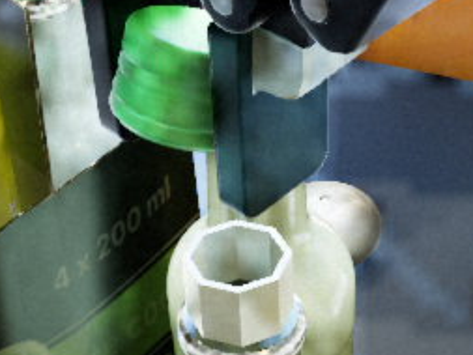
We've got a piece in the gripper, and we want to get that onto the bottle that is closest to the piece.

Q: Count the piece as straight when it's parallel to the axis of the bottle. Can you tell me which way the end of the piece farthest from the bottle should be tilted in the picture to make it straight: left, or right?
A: Left
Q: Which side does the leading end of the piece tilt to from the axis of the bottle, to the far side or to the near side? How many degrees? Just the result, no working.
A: 14.2° to the near side
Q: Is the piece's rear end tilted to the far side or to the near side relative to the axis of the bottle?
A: far side
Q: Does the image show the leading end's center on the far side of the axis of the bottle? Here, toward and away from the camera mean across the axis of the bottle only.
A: no
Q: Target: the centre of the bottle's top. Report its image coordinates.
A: [236, 255]
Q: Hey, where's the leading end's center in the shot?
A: [181, 124]
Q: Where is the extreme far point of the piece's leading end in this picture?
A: [176, 97]
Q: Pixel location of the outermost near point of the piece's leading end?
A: [188, 154]
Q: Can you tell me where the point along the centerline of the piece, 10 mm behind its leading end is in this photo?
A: [193, 70]
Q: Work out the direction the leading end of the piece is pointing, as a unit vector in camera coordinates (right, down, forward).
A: [-0.22, 0.86, 0.46]
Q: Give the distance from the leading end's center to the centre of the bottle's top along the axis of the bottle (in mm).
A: 31.7
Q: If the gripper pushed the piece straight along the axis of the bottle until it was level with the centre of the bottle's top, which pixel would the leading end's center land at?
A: [194, 262]
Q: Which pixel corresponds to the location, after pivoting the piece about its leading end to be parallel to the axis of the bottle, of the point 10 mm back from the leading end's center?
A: [177, 75]
